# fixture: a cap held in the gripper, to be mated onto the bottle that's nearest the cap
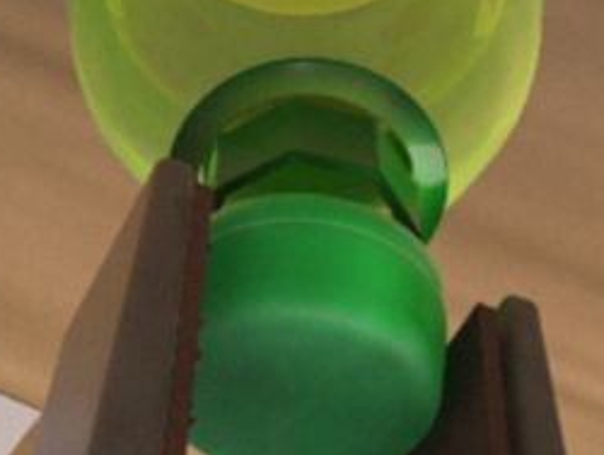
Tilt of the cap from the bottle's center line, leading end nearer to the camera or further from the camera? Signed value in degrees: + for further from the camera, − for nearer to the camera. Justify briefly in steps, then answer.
If it were straight, the cap would be seen about 33° from end-on
It's seen about 48° from end-on
Its tail end leans 48 - 33 = 15° further from the camera, so its leading end points nearer to the camera
Answer: -15
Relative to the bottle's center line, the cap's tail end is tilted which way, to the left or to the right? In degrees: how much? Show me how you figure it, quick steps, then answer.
Leading end at [306, 291]
10 mm back along its center line: [299, 362]
If it were straight, that would be at [306, 345]
The difference has a component of 7.6 px to the left
At about 9.8 px/mm, that's 7.6 / 9.8 = 0.8 mm
Its tail end leans asin(0.8 / 10) = 5° that way, so its leading end points to the right
Answer: left, 5°
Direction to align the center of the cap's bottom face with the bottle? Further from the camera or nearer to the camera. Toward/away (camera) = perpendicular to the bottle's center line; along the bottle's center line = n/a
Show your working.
Leading end at [306, 291], bottle at [307, 248]
Gap along the axis ≈ 5.3 mm
Pushed straight on, it lands at [305, 264]
Its miss has a component of 15.1 px further from the camera
Scale that way ≈ 7.81 px/mm
Offset = 15.1 / 7.81 = 1.9 mm
Answer: nearer
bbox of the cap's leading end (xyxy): [169, 192, 443, 379]
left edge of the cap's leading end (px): [169, 284]
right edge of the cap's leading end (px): [443, 297]
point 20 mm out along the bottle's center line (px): [308, 356]
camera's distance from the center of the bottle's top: 19.4 cm
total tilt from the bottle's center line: 15°
